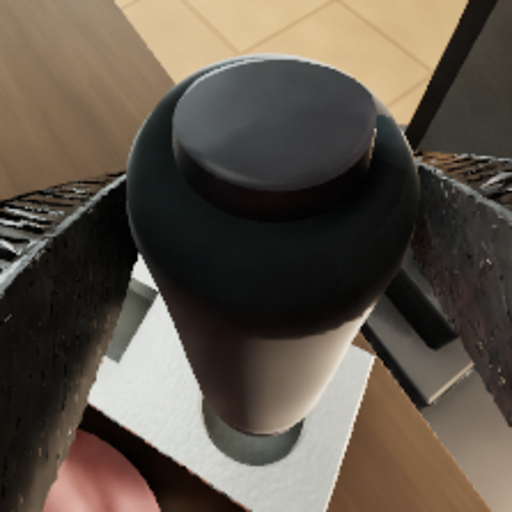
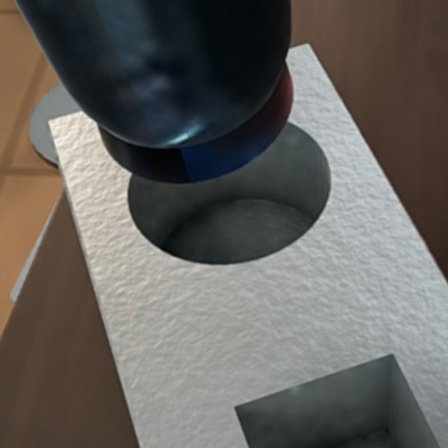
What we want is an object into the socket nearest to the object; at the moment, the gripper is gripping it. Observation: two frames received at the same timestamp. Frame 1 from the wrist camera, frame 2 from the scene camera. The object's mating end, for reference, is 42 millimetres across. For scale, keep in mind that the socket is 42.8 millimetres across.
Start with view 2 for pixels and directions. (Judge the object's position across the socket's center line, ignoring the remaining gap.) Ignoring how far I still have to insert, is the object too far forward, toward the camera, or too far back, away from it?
It's too far forward.
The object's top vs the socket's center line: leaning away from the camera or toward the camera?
toward
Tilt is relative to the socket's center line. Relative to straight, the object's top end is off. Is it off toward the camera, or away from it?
toward
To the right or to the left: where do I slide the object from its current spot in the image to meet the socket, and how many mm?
To the right, 4 mm
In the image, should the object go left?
No
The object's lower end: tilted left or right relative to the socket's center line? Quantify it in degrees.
right, 5 deg
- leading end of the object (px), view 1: [259, 372]
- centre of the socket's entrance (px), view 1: [254, 394]
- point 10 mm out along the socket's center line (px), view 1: [255, 391]
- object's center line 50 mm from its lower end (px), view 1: [261, 317]
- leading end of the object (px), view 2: [195, 107]
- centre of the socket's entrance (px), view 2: [228, 183]
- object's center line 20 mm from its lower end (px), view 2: [169, 26]
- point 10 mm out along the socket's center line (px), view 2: [222, 149]
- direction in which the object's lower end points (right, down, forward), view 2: [0.17, 0.47, 0.86]
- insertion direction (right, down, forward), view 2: [0.10, 0.56, 0.83]
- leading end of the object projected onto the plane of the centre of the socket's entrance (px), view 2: [212, 191]
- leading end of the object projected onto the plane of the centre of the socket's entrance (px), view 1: [257, 382]
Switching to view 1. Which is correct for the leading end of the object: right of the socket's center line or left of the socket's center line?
right
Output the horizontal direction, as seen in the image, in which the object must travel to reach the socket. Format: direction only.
left
